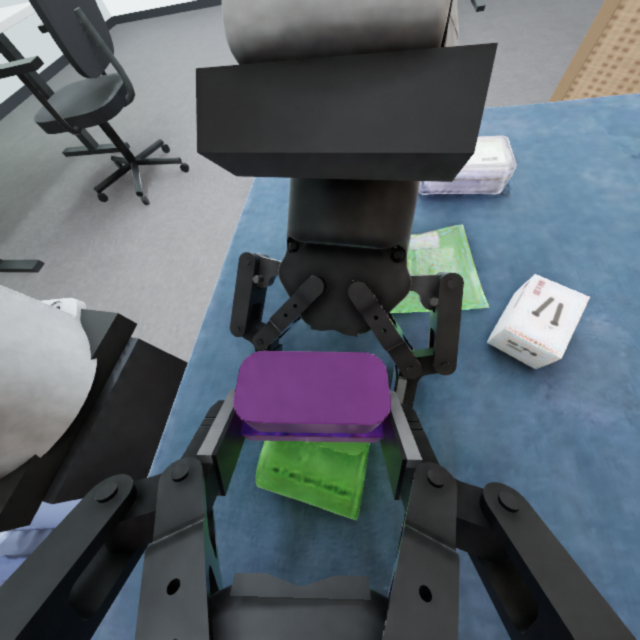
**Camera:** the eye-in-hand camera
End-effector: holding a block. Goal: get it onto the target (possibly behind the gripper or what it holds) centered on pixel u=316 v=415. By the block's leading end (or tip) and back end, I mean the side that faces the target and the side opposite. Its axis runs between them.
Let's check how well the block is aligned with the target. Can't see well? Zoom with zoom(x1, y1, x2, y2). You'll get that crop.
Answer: zoom(230, 300, 430, 500)
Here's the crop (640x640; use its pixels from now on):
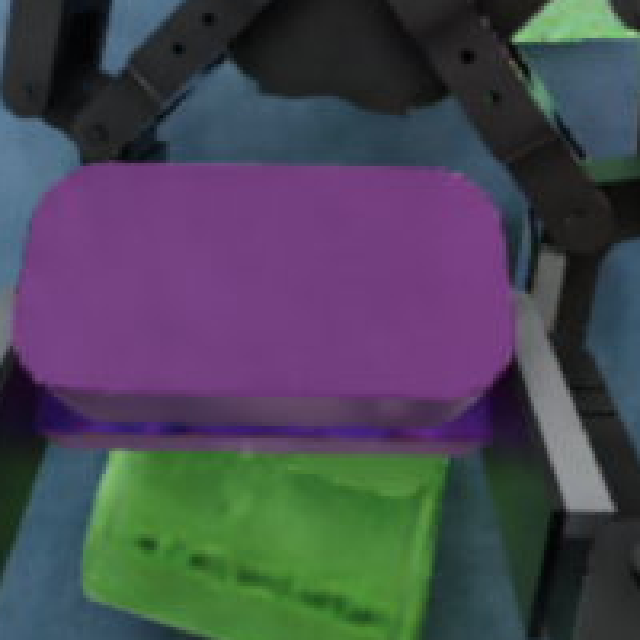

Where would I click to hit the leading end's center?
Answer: [268, 348]

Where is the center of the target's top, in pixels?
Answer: [277, 369]

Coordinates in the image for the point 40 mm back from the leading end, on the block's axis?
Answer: [262, 275]

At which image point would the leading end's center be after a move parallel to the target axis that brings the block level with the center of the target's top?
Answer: [275, 354]

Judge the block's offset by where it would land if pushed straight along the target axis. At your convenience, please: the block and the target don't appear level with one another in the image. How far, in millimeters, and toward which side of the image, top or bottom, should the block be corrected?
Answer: Toward the bottom, 2.5 mm

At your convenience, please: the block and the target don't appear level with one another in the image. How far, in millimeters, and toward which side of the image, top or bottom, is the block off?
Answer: Toward the top, 2.5 mm

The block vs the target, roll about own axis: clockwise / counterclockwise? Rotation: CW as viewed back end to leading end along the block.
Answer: counterclockwise

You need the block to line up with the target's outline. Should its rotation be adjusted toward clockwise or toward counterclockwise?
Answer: It should be adjusted toward clockwise.

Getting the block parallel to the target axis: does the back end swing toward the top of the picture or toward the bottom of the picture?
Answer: down

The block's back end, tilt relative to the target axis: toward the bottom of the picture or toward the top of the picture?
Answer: up

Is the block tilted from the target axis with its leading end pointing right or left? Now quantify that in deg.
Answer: left, 7°

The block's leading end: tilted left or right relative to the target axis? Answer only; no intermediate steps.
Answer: left

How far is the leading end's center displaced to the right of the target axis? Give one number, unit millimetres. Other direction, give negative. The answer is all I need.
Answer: -0.4

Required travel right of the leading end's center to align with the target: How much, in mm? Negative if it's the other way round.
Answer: +0.4
